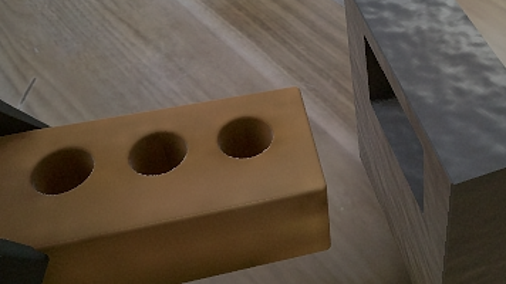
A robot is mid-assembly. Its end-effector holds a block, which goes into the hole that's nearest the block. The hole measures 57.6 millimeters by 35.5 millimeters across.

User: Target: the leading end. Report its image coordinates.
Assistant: (315, 163)

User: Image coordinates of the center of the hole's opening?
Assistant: (392, 122)

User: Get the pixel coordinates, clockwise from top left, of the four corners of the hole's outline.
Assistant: (363, 33), (426, 153), (423, 216), (368, 99)

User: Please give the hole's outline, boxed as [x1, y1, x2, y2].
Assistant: [363, 33, 426, 216]

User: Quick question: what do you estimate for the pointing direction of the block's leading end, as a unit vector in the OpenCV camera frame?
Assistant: [0.97, -0.16, 0.20]

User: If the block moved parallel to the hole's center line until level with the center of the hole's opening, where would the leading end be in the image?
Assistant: (393, 139)

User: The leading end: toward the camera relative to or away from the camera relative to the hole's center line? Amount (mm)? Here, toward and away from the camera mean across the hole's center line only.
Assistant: Unclear from this view: somewhere between 3.0 mm away and 13.0 mm away. A closer look or another angle would help.

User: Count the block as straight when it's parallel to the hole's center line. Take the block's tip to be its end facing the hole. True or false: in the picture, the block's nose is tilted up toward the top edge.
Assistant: False

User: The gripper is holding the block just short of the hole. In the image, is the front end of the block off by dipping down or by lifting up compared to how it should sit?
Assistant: down

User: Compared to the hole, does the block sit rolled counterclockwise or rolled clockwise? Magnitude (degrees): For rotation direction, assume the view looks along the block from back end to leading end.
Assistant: Counterclockwise, 5°

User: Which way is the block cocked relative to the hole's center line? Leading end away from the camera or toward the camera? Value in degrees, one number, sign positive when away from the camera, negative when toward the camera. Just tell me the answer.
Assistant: 1

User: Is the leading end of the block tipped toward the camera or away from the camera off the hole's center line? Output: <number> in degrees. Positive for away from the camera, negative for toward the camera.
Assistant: 1
